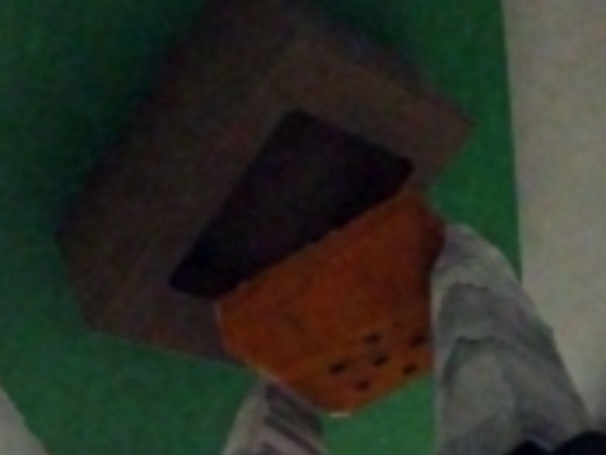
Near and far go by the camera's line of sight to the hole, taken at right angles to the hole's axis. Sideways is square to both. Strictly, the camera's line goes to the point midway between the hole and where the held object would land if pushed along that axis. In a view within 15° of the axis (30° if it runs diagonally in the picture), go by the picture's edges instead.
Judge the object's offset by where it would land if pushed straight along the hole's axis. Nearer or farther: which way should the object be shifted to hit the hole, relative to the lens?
Nearer

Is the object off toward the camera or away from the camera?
away from the camera

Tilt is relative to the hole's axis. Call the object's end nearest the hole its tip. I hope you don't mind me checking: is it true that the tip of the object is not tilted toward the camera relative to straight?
No

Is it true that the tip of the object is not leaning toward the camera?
No

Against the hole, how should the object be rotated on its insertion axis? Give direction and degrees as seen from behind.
Anticlockwise 17°

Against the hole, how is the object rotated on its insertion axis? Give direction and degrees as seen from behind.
Clockwise 17°

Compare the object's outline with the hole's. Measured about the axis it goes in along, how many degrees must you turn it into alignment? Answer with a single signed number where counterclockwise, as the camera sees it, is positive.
+17 degrees

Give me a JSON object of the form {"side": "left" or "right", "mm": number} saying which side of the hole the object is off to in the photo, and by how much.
{"side": "right", "mm": 3.0}

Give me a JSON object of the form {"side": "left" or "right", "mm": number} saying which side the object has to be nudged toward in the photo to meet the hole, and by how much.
{"side": "left", "mm": 3.0}

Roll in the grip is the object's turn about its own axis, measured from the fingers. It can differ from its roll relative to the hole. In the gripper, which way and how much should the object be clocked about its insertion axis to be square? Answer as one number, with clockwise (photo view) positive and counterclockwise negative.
-15°

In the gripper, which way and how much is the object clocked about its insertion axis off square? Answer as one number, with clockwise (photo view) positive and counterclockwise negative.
15°

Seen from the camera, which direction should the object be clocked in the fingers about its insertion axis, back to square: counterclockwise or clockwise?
counterclockwise

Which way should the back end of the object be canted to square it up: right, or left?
It should be canted right.

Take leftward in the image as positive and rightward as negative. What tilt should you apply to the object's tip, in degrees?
15°

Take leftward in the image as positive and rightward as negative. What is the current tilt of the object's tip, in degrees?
-15°
